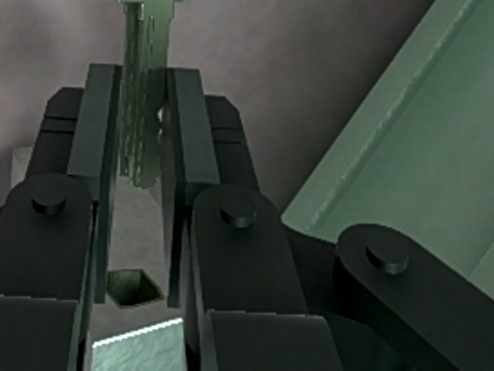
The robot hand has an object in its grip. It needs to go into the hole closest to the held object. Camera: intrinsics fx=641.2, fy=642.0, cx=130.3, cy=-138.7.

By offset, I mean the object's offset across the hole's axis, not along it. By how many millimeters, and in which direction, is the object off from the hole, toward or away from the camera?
4.6 mm away from the camera
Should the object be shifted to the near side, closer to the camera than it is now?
Yes
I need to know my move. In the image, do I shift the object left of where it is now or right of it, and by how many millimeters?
Right of it, 0.7 mm
